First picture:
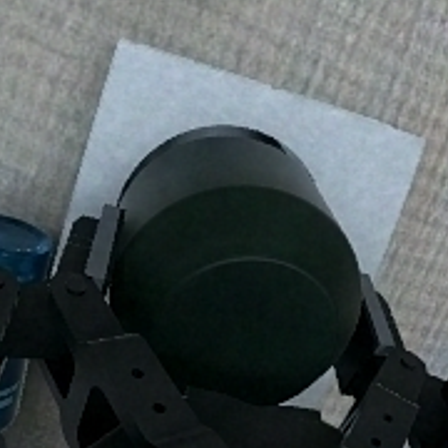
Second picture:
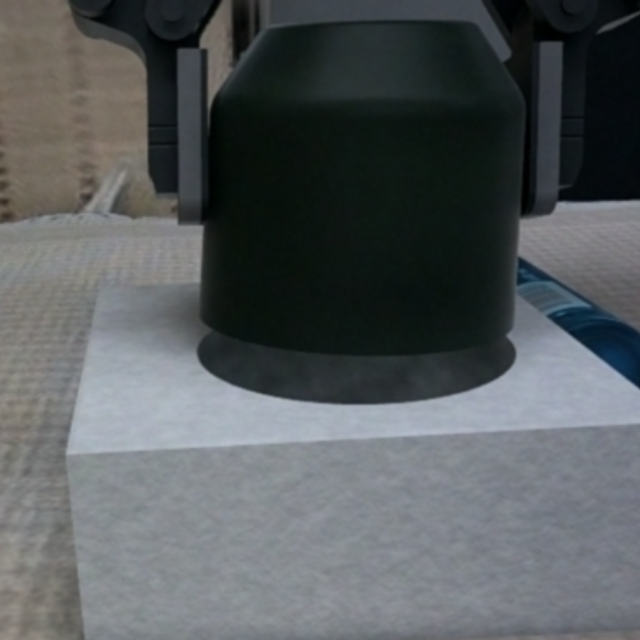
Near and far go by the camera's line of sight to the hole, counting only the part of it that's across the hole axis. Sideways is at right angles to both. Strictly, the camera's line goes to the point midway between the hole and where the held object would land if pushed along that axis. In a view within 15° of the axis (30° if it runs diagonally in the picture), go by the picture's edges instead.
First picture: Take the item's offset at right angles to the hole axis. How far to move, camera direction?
1.0 mm toward the camera.
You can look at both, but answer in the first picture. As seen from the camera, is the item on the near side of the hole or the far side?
far
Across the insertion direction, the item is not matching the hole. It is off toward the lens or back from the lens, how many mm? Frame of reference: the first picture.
Back from the lens, 1.0 mm.
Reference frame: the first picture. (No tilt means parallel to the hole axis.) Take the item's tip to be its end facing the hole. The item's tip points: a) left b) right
b
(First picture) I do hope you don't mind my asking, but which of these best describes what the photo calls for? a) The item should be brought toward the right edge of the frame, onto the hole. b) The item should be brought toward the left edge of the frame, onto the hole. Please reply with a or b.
a
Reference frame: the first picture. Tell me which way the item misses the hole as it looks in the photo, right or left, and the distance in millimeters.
Left, 1.1 millimeters
